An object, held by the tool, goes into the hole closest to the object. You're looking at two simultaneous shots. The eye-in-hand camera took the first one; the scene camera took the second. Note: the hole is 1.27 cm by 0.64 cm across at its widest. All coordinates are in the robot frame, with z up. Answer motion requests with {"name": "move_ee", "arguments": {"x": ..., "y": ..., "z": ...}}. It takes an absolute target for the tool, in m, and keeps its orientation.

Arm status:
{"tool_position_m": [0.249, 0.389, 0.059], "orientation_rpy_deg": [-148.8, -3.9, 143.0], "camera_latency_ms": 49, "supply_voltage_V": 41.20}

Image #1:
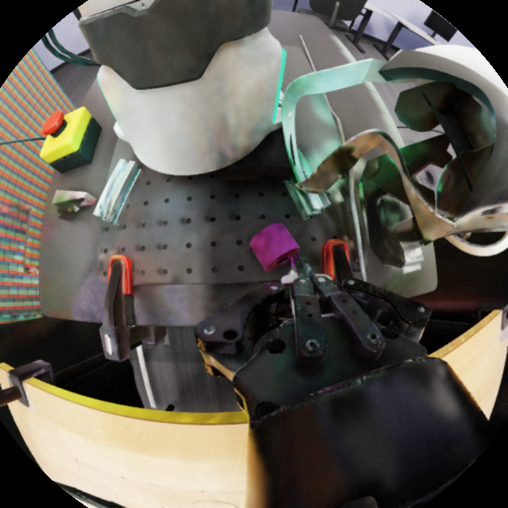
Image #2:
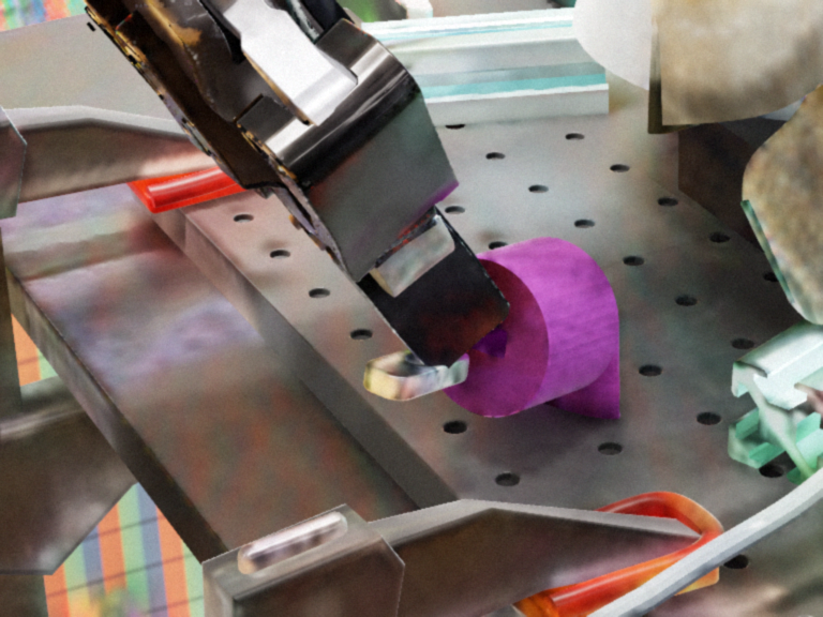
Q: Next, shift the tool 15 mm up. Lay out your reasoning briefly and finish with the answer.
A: Now at [0.249, 0.389, 0.059]
Move by [0.000, 0.000, 0.015]
x: 0.249 + 0.000 = 0.249
y: 0.389 + 0.000 = 0.389
z: 0.059 + 0.015 = 0.074
=> {"name": "move_ee", "arguments": {"x": 0.249, "y": 0.389, "z": 0.074}}
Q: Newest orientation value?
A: [-148.8, -3.9, 143.0]
